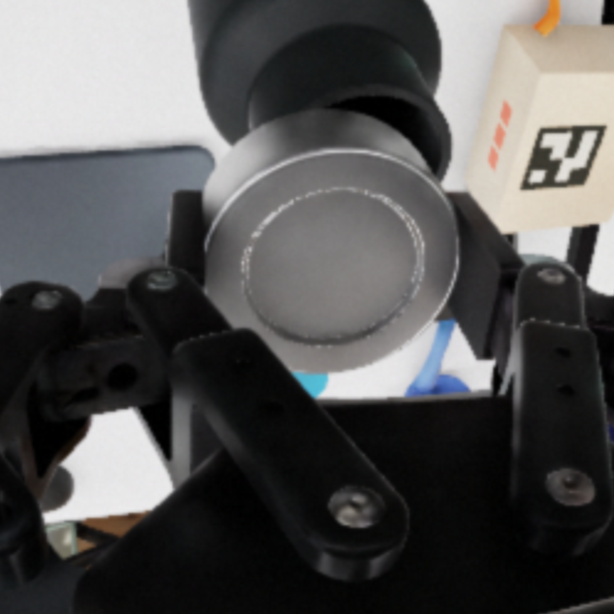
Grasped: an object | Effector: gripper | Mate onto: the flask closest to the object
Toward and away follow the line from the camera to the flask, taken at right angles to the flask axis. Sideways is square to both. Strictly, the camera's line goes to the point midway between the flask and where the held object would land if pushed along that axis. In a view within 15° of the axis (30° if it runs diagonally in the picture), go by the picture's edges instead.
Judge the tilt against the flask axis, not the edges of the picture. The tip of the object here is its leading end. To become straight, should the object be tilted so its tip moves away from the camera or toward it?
It should be tilted so its tip moves toward the camera.

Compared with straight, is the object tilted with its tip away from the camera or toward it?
It's tilted with its tip away from the camera.

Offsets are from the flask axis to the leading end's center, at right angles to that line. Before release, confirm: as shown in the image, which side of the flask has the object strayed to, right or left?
Left

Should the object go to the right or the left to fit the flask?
It should go to the right.

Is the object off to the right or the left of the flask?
It's off to the left.
